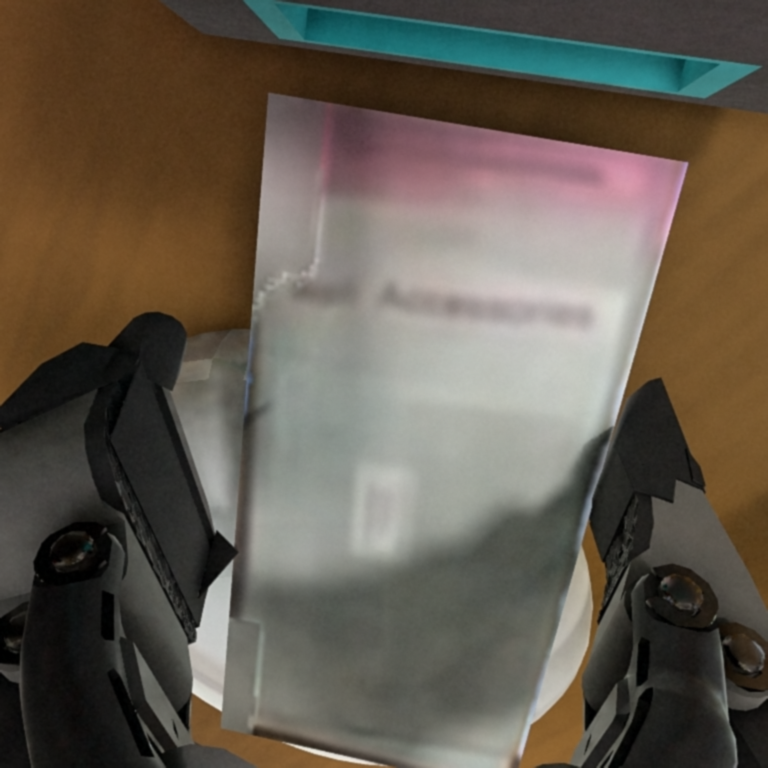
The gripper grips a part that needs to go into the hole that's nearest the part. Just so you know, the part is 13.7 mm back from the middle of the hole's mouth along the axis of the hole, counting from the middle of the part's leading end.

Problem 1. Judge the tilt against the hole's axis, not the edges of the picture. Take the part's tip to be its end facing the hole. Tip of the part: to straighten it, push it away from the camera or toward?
Away

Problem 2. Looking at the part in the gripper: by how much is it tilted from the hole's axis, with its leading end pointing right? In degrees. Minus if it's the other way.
1

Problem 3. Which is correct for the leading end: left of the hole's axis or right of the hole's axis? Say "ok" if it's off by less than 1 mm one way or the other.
ok

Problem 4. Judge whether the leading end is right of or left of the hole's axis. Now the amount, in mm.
0 mm

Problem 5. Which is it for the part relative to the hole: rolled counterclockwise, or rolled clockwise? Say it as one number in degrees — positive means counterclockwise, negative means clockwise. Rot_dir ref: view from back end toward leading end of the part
-1

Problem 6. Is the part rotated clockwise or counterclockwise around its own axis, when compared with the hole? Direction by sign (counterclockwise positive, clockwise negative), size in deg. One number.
-1

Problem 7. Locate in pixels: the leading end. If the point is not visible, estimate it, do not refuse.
[472, 133]

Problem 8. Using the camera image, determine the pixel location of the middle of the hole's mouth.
[488, 50]

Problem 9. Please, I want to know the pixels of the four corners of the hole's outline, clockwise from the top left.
[274, 3], [720, 63], [677, 92], [304, 39]

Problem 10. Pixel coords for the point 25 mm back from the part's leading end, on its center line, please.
[445, 270]

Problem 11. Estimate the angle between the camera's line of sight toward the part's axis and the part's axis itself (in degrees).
84

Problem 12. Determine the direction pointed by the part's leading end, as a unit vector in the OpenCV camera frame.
[0.16, -0.94, -0.30]

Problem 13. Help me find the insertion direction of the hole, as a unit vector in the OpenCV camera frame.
[0.16, -0.95, -0.26]

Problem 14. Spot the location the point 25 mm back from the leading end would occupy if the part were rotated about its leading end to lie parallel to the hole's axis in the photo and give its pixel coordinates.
[447, 271]

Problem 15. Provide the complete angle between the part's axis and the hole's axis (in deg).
2
